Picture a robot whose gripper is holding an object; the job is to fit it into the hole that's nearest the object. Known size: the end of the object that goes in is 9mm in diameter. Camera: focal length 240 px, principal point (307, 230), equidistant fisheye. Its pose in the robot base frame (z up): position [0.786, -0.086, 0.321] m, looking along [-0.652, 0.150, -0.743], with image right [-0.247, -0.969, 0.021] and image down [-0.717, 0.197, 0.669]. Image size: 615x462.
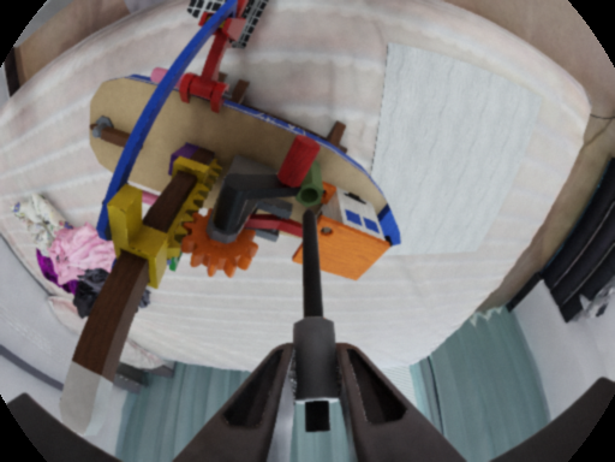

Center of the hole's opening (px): (309, 195)
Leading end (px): (308, 210)
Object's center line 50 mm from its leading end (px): (311, 270)
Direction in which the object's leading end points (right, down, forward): [-0.02, -0.67, 0.74]
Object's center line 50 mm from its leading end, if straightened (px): (311, 270)
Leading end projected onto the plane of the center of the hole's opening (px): (307, 187)

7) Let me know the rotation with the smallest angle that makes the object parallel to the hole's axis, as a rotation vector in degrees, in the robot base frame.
[0, 0, 0]

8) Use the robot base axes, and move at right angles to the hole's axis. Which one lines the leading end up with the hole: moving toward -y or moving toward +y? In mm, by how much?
+y, 1 mm

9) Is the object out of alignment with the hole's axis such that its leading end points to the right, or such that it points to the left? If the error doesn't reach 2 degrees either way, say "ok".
ok

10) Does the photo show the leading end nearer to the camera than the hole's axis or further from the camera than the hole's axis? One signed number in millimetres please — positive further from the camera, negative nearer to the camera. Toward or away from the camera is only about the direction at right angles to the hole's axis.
-8

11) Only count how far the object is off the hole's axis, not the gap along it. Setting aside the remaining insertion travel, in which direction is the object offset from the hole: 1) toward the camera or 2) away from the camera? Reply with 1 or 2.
1

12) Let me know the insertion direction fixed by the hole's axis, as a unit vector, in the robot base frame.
[0.00, 0.00, -1.00]

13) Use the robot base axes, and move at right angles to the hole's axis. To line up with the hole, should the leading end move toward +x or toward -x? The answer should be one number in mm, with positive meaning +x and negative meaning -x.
-8
